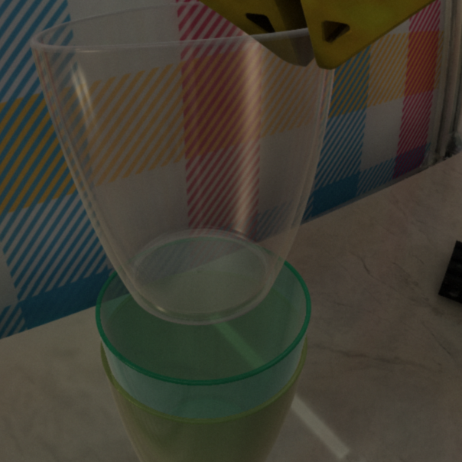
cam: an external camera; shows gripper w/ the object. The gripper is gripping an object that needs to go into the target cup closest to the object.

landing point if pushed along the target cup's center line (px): (201, 308)
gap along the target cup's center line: 16 mm

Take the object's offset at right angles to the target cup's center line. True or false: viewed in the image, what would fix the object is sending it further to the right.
True
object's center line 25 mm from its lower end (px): (197, 208)

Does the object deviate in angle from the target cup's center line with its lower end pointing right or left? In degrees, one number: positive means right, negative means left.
0
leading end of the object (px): (200, 273)
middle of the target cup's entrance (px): (202, 298)
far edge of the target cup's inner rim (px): (200, 238)

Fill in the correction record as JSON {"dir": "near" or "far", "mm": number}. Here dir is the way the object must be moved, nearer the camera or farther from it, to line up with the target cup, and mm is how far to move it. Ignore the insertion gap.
{"dir": "far", "mm": 5}

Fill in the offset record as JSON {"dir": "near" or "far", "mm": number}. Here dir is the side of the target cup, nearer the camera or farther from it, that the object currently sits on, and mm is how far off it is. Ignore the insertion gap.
{"dir": "near", "mm": 5}
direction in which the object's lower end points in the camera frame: [0.13, 0.85, 0.51]
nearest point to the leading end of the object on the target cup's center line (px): (201, 263)
